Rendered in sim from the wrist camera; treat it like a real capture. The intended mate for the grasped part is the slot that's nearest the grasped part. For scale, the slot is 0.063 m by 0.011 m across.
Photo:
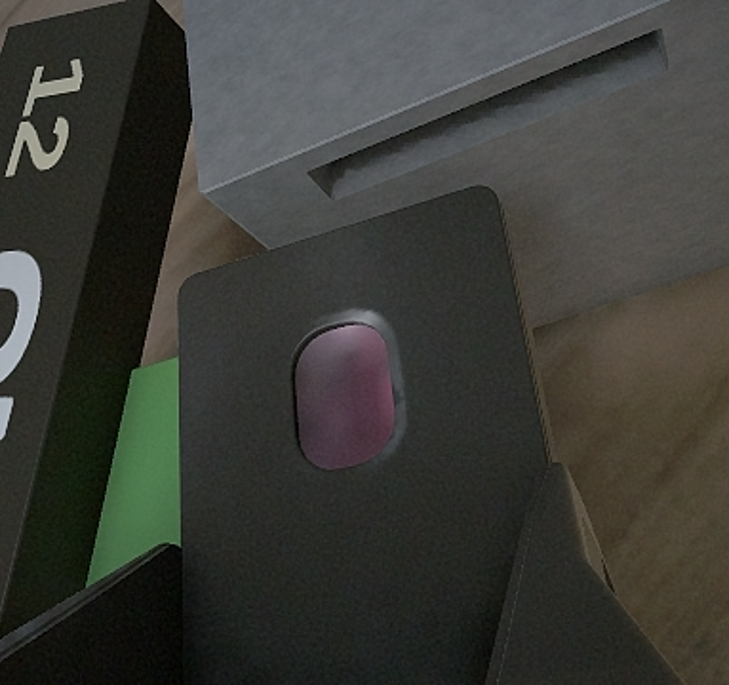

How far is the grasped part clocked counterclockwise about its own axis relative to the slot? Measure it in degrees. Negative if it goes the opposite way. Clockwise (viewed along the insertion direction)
-1

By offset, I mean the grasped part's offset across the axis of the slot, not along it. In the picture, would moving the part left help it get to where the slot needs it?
No

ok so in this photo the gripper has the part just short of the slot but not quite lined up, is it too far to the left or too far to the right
too far to the left

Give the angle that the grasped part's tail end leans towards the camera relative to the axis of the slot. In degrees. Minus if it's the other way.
0

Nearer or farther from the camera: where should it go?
nearer

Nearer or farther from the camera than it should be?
farther

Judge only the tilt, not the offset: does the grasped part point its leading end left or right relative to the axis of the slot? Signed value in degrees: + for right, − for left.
3

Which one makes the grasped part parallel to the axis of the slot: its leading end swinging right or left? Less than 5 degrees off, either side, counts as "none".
none
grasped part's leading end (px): (336, 242)
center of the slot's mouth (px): (482, 122)
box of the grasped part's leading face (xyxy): [179, 179, 503, 295]
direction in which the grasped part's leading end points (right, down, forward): [-0.11, -0.91, 0.40]
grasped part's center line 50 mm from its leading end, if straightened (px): (380, 518)
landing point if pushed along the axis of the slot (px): (327, 188)
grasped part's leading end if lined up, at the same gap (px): (496, 177)
